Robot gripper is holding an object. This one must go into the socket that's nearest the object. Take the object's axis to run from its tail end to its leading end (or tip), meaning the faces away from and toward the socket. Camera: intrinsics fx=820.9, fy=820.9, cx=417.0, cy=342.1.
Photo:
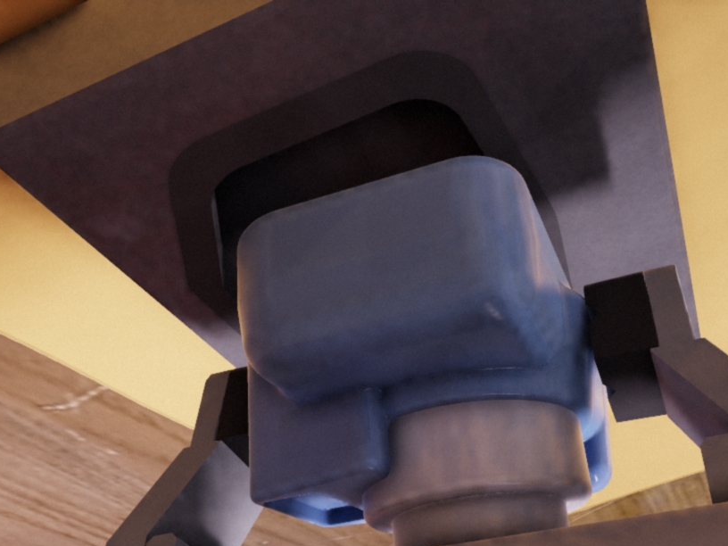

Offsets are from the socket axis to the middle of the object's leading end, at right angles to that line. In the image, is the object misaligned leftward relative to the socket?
No
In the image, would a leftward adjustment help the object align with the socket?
Yes
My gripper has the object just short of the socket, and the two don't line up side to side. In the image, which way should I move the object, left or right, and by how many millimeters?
Left, 5.7 mm
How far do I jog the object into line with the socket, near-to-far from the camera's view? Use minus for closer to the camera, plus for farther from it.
+10.5 mm
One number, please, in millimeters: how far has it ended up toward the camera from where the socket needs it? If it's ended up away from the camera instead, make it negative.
+10.5 mm
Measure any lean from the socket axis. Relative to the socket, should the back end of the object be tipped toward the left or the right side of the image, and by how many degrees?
Toward the right side, 4 degrees
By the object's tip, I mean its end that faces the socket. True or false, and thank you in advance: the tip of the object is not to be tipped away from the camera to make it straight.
False
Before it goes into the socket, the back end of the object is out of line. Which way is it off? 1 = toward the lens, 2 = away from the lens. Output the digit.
2
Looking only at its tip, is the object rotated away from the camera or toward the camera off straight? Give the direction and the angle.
Toward the camera, 10°
